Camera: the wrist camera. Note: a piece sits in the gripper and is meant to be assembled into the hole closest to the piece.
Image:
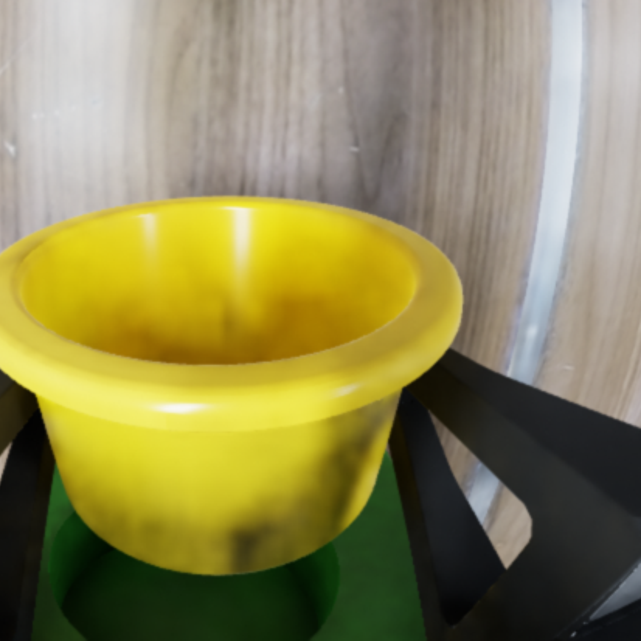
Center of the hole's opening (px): [195, 559]
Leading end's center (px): [219, 457]
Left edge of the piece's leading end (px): [71, 447]
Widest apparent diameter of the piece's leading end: 308 px
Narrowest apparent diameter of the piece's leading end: 204 px
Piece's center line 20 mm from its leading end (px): [219, 383]
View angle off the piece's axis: 48°
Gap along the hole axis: 35.4 mm
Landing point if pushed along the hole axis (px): [208, 561]
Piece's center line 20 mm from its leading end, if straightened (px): [226, 379]
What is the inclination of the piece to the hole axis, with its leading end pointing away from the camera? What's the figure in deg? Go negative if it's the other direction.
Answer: 5
